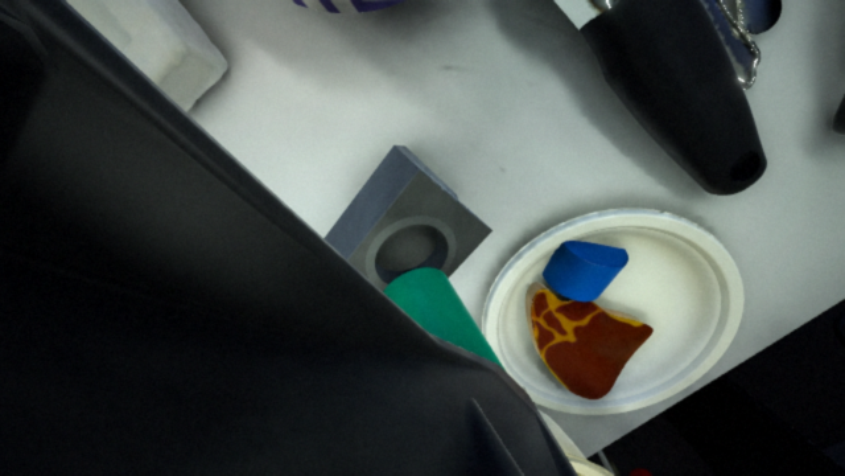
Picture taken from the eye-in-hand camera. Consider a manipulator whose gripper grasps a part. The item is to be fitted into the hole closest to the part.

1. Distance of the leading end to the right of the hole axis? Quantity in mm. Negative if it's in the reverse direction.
-5.8
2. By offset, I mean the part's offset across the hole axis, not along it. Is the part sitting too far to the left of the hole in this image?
Yes
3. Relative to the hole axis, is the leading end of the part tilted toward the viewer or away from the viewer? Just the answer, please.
Toward
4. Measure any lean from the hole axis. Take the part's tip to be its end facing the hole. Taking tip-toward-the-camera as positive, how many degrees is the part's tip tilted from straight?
6 degrees
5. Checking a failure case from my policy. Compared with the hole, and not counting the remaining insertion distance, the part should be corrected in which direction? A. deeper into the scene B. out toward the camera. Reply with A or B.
B
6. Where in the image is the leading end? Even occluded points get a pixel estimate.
(414, 293)
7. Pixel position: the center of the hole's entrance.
(413, 258)
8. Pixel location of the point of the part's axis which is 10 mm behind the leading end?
(424, 314)
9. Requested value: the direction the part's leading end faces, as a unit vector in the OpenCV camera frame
[-0.37, -0.59, 0.71]
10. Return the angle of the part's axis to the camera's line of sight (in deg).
55 degrees
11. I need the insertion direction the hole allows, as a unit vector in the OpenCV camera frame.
[-0.34, -0.52, 0.78]
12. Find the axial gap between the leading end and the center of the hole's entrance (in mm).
8.2 mm
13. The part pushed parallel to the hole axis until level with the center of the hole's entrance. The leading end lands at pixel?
(408, 280)
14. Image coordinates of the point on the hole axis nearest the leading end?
(420, 270)
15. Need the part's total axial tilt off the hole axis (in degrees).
6 degrees
